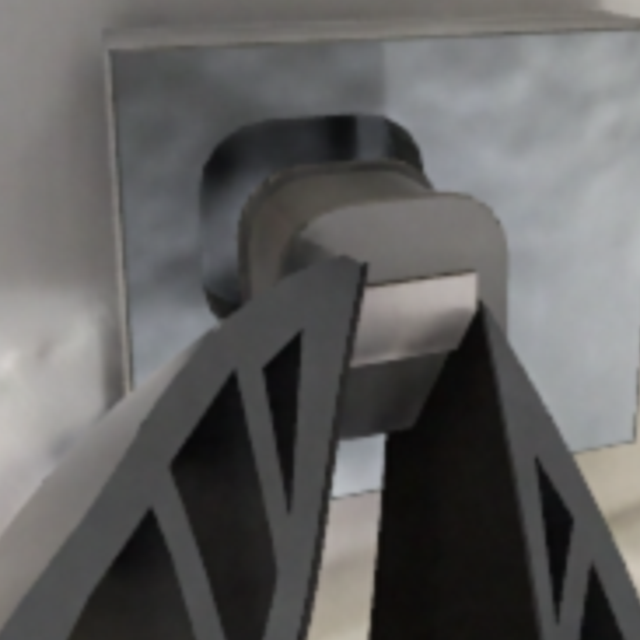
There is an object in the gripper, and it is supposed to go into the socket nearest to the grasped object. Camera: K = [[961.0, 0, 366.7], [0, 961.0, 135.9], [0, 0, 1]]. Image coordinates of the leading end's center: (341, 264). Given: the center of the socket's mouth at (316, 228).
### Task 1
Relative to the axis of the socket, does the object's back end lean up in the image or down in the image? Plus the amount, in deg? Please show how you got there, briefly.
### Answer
Leading end at (341, 264)
20 mm back along its center line: (399, 318)
If it were straight, that would be at (393, 330)
The difference has a component of 10.9 px up in the image
At about 8.42 px/mm, that's 10.9 / 8.42 = 1.3 mm
Its back end leans asin(1.3 / 20) = 4° that way, so its leading end points down in the image
=> up, 4°

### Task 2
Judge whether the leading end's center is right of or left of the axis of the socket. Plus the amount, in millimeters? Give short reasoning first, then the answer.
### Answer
Leading end at (341, 264), socket at (316, 228)
Gap along the axis ≈ 10.4 mm
Pushed straight in, it lands at (320, 237)
Its miss has a component of 4.7 px right
Scale that way ≈ 7.04 px/mm
Offset = 4.7 / 7.04 = 0.7 mm
=> right, 0.7 mm
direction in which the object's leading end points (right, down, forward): [-0.34, -0.17, 0.93]
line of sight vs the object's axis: 25°
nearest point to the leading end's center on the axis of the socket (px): (336, 254)
